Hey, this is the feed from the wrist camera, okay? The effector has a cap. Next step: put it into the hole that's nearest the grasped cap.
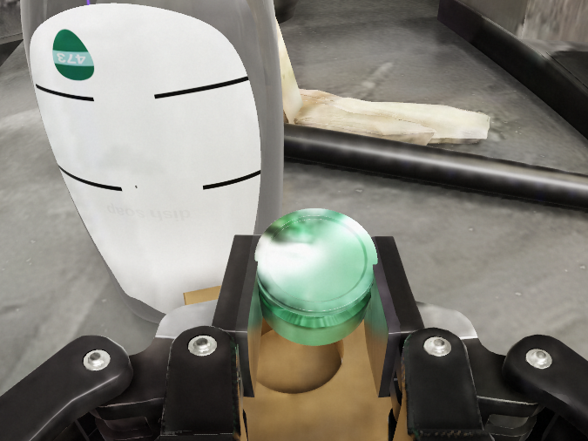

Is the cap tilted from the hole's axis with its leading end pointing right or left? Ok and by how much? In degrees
0 degrees
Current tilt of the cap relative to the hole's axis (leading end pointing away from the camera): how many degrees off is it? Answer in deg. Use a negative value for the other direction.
10
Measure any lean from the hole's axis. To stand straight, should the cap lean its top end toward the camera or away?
away
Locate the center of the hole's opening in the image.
(292,348)
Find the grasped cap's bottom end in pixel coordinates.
(313,294)
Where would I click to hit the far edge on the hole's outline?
(292,307)
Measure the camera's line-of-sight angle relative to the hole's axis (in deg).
30
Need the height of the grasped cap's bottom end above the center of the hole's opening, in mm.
28.6
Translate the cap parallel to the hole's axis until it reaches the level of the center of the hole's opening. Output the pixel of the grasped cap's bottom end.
(312,346)
